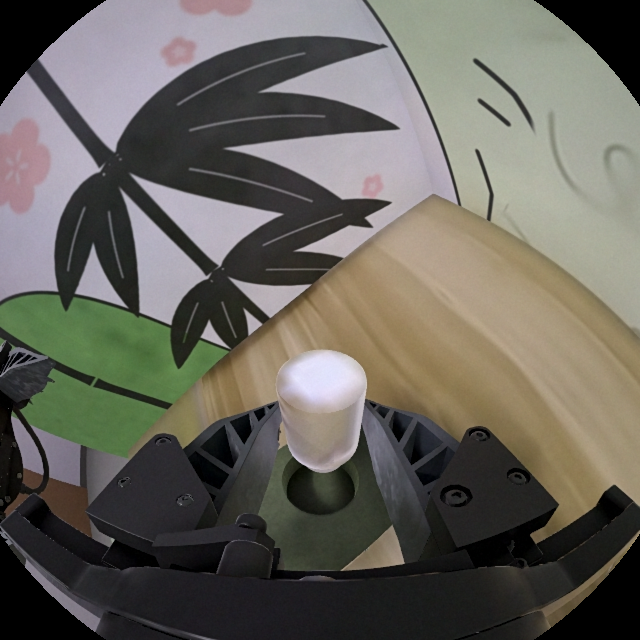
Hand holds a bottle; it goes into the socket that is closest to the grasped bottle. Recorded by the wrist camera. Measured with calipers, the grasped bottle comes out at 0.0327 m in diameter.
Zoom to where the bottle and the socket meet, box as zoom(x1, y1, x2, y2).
zoom(180, 320, 400, 540)
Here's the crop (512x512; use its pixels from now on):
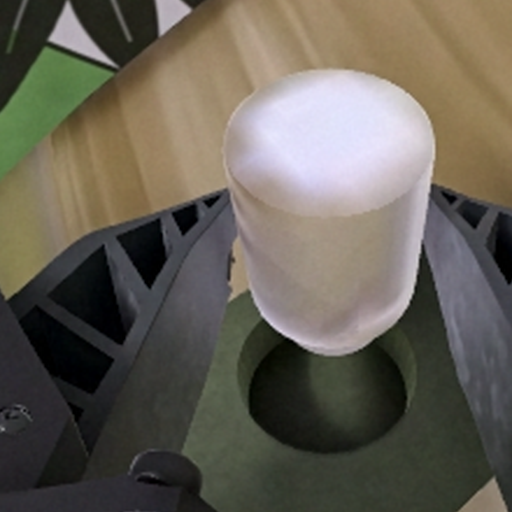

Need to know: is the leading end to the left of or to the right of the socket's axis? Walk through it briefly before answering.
Leading end at [333, 311], socket at [326, 370]
Gap along the axis ≈ 0.8 mm
Pushed straight in, it lands at [333, 313]
Its miss has a component of 7.8 px to the right
Scale that way ≈ 4.74 px/mm
Offset = 7.8 / 4.74 = 1.6 mm
So: right

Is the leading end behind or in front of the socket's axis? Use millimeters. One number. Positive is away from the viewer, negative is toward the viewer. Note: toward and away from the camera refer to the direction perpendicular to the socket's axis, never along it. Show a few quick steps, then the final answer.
Leading end at [333, 311], socket at [326, 370]
Gap along the axis ≈ 0.8 mm
Pushed straight in, it lands at [333, 313]
Its miss has a component of 57.2 px away from the viewer
Scale that way ≈ 4.16 px/mm
Offset = 57.2 / 4.16 = 13.8 mm
So: 13.8

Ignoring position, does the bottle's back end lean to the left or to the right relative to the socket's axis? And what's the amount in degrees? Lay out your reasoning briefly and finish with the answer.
Leading end at [333, 311]
50 mm back along its center line: [329, 157]
If it were straight, that would be at [332, 173]
The difference has a component of 3.2 px to the left
At about 6.42 px/mm, that's 3.2 / 6.42 = 0.5 mm
Its back end leans asin(0.5 / 50) = 1° that way, so its leading end points to the right
So: 1° left

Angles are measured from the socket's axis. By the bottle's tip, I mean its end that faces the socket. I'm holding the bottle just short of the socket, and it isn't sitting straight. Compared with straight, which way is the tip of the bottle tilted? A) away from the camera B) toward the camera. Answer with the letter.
B

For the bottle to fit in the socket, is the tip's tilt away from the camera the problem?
No

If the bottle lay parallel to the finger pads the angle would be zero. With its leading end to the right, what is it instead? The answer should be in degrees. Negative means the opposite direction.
0
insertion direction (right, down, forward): [0.01, 0.81, 0.59]
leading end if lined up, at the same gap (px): [326, 369]
